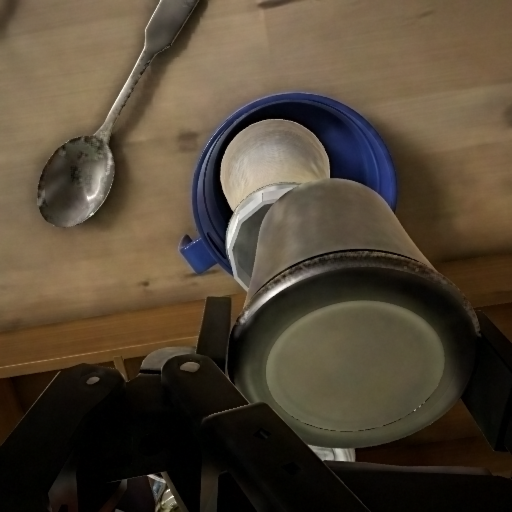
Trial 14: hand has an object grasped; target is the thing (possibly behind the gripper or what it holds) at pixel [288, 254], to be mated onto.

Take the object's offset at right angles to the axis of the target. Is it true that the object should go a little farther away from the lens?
Yes

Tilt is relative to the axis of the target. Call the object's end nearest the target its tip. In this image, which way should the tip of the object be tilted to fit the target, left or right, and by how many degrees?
Left, 3 degrees

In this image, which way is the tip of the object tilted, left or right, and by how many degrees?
Right, 3 degrees

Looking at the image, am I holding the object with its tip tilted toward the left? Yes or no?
No

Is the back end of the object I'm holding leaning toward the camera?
No.

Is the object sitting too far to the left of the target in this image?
No
